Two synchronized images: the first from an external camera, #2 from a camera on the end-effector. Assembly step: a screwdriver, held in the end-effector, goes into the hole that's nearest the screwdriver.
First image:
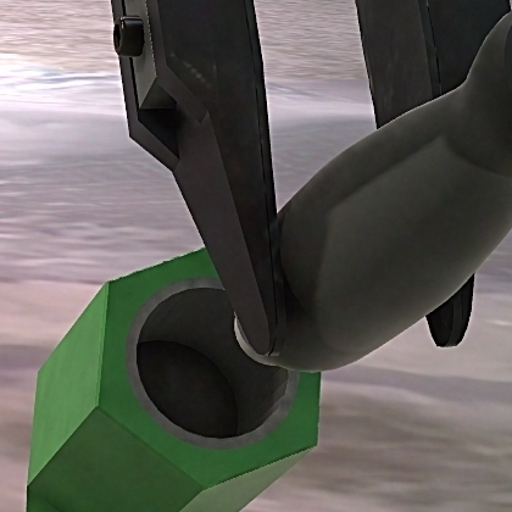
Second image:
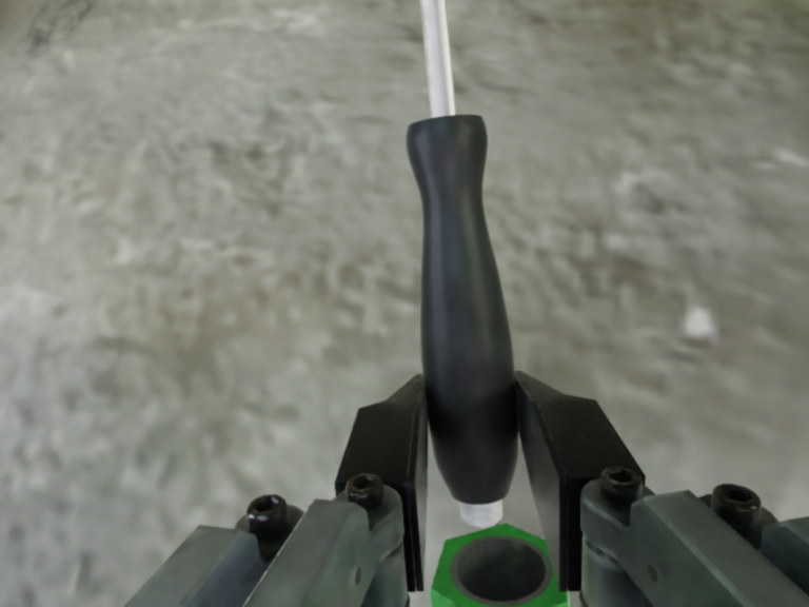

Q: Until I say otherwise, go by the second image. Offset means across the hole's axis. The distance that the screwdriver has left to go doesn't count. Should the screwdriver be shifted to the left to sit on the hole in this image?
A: No
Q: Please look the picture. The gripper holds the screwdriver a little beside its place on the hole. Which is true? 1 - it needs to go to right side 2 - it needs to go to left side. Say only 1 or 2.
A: 1
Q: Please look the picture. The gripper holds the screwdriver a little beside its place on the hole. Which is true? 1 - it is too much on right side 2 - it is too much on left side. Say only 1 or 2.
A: 2
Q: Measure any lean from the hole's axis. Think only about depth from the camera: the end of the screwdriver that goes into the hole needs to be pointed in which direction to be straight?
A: Away from the camera
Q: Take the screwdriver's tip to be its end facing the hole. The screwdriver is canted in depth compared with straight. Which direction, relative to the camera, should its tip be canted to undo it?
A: Away from the camera
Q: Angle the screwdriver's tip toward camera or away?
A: away
